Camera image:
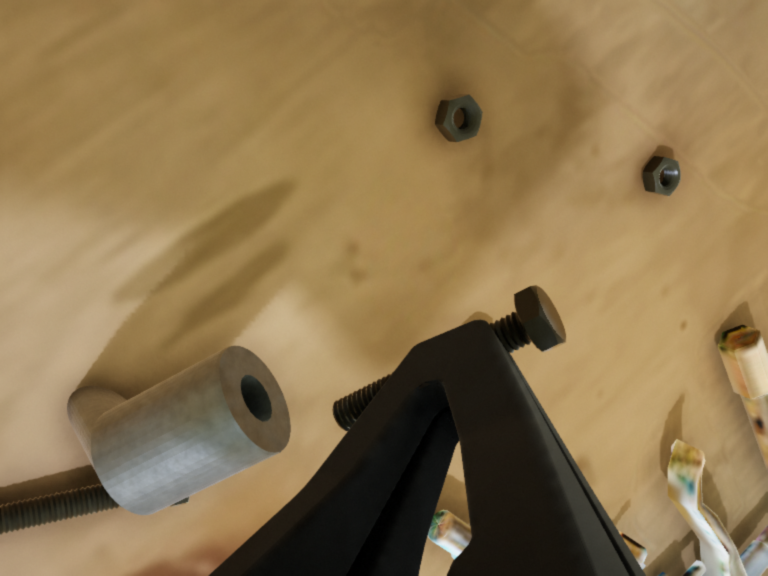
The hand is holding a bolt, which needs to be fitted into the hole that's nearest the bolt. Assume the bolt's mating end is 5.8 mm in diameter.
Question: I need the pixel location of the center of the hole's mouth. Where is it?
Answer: [256, 398]
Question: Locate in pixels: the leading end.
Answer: [341, 416]
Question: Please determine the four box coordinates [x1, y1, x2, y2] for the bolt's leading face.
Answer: [331, 401, 351, 432]
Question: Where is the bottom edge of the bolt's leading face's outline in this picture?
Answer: [348, 432]
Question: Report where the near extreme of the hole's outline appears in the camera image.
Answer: [244, 402]
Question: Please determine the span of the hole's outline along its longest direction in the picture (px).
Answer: 51 px
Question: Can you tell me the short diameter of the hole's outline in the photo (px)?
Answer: 24 px
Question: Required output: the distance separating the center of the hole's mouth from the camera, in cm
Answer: 15.6 cm
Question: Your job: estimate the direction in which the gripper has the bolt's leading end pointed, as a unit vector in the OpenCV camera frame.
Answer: [-0.82, 0.45, 0.35]
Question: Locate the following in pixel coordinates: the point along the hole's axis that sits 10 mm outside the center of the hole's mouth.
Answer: [302, 374]
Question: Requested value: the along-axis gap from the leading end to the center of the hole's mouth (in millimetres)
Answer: 13 mm
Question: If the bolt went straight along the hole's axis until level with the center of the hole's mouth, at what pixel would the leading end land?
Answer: [280, 446]
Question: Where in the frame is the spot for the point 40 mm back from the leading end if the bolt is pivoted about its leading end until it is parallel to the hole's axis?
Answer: [549, 316]
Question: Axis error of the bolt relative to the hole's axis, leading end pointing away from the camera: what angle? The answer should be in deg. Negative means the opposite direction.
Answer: 4
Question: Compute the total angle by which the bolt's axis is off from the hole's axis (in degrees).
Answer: 4°
